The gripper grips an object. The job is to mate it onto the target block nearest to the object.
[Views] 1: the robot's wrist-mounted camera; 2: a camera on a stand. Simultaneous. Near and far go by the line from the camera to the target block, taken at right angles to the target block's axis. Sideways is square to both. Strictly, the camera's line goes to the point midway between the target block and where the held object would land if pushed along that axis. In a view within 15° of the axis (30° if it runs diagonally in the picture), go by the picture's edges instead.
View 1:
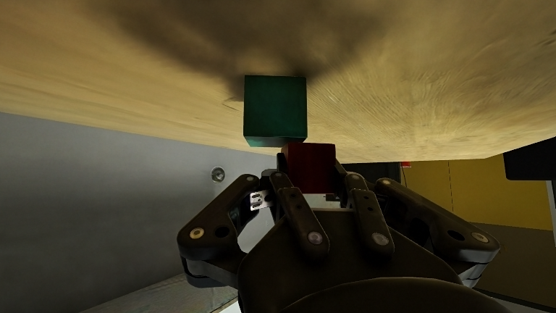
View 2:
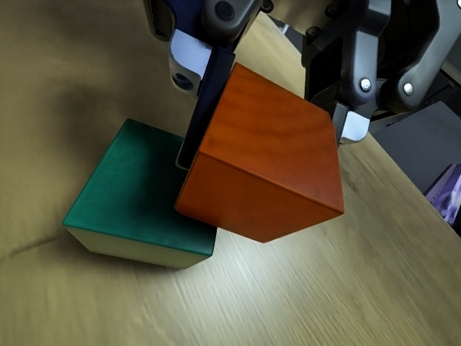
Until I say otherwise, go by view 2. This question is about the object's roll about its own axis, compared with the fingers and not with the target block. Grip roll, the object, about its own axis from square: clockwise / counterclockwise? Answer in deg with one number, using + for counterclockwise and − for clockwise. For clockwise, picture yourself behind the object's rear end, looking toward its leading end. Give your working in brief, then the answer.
Across its leading end, its midline runs from [189, 169] to [268, 202]
Square in the fingers, that would run from [188, 173] to [269, 198]
So it's rolled about 6° clockwise
=> -6

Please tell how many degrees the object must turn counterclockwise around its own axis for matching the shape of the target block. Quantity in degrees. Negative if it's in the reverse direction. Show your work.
Across its leading end, its midline runs from [189, 169] to [268, 202]
Matched to the target block, that would run from [188, 173] to [269, 198]
So it's rolled about 5° clockwise
=> 5

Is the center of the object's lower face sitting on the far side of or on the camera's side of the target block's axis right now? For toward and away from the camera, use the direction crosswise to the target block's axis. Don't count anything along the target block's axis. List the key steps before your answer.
View 2: leading end at [230, 186], target block at [166, 179]
View 1: leading end at [305, 146], target block at [274, 143]
Let g be the gap along the axis, d the offset away from view 2's camera, and s the offset to the right in view 2
s ≈ 25.0 mm
In view 2 it looks 3.2 mm out along the axis: 0.47 g + 0.84 d - 0.28 s = 3.2
In view 1 it looks 2.2 mm out along the axis: 0.98 g - 0.17 d + 0.05 s = 2.2
Solving: g = 2.8 mm, d = 10.6 mm
=> Far side

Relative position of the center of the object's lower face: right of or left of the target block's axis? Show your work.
Leading end at [230, 186], target block at [166, 179]
Gap along the axis ≈ 2.9 mm
Pushed straight on, it lands at [228, 189]
Its miss has a component of 58.8 px right
Scale that way ≈ 2.35 px/mm
Offset = 58.8 / 2.35 = 25.0 mm
=> Right

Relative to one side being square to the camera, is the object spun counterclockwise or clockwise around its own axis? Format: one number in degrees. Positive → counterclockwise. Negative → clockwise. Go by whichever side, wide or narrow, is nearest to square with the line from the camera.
23
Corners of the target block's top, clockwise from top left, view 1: [242, 136], [308, 138], [298, 148], [249, 147]
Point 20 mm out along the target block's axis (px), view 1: [274, 165]
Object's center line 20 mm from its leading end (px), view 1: [305, 168]
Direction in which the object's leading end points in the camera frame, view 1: [0.01, -0.99, 0.10]
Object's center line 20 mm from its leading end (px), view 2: [251, 163]
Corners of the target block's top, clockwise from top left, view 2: [126, 115], [230, 152], [213, 257], [58, 224]
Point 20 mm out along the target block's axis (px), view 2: [173, 151]
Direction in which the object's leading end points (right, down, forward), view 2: [-0.37, 0.47, 0.80]
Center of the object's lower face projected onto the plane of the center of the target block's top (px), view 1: [305, 142]

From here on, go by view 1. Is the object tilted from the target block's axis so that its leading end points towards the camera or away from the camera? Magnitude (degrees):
1° towards
